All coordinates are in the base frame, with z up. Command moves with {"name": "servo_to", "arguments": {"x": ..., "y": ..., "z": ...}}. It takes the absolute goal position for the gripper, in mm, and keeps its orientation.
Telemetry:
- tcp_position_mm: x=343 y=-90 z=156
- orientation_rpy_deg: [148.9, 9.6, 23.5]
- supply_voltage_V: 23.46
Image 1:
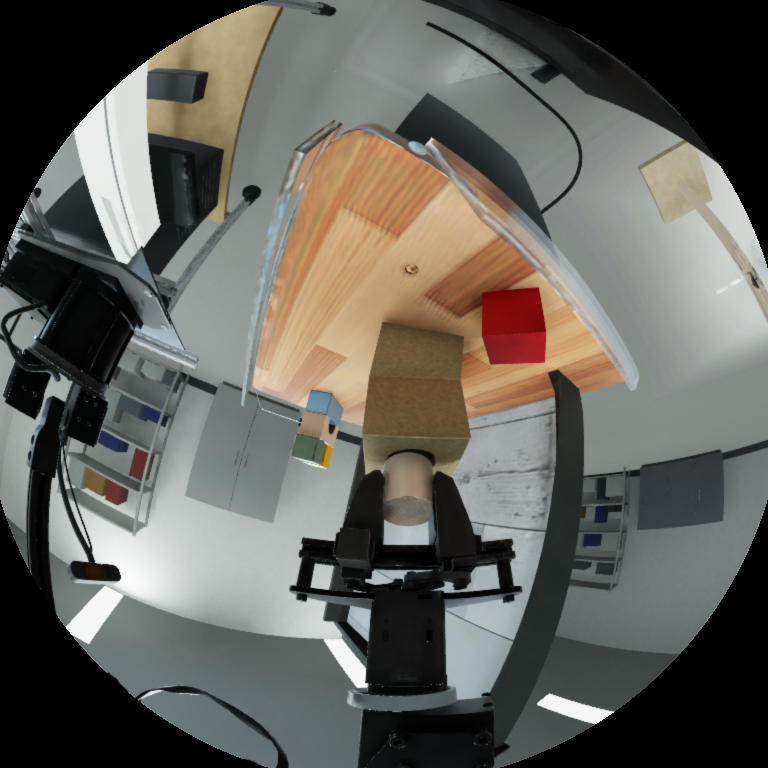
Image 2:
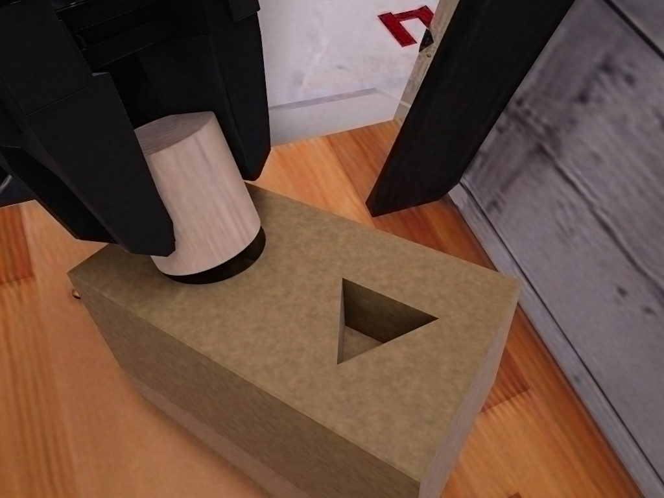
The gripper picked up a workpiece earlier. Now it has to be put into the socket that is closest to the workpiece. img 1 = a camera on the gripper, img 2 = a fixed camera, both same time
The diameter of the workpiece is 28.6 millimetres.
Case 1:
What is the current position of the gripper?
x=343 y=-90 z=156
